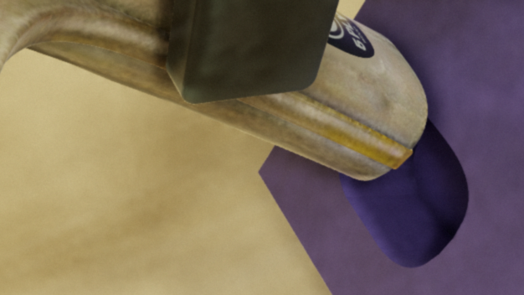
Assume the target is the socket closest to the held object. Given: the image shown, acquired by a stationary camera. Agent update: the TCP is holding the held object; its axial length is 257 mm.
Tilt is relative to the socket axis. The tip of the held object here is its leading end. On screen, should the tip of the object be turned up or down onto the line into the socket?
up
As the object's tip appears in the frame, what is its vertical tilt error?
Tip tilted down
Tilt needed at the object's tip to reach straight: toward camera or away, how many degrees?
Toward, 6.1°
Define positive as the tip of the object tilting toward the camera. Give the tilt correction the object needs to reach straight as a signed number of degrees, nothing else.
6.1
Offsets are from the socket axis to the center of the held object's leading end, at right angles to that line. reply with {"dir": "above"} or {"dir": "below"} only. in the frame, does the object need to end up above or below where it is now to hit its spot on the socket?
{"dir": "below"}
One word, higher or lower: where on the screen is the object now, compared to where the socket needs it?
higher
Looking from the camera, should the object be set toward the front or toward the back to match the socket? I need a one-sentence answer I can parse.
It should be set toward the front.
